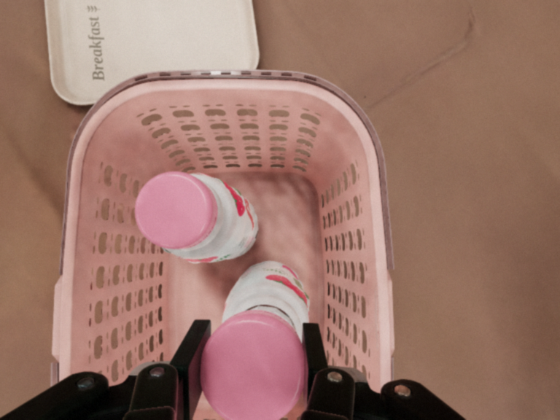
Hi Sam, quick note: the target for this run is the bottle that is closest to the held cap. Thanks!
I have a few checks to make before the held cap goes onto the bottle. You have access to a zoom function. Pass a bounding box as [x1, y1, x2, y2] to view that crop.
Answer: [170, 240, 350, 420]
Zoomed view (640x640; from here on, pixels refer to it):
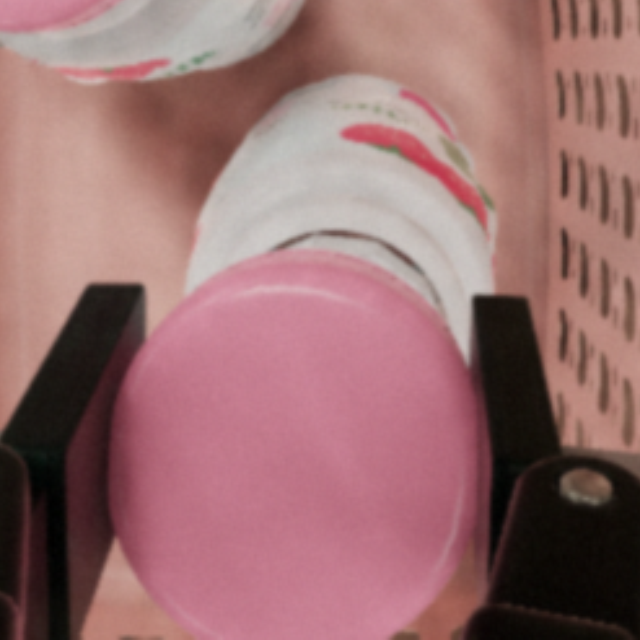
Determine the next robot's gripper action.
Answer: Swing the held cap's back end 4 deg down in the image, pivoting on its leading end. Shift the held cap 2 mm right and 2 mm down in the image. Then guide it straight on.
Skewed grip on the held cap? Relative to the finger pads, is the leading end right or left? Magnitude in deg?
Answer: Left, 1 deg
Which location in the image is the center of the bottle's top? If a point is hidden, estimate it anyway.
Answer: (331, 375)
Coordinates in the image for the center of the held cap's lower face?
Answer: (303, 428)
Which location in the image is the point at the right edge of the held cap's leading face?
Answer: (478, 428)
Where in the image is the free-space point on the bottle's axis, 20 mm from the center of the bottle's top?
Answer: (324, 419)
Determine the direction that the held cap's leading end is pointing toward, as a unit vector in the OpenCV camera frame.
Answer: [-0.01, 0.17, 0.99]
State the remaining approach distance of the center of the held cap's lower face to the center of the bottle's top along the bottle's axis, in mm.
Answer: Hard to tell from nearly end-on: about 15 to 36 mm. A side view would settle it.
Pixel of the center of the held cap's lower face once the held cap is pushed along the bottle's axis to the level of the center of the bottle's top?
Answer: (317, 357)
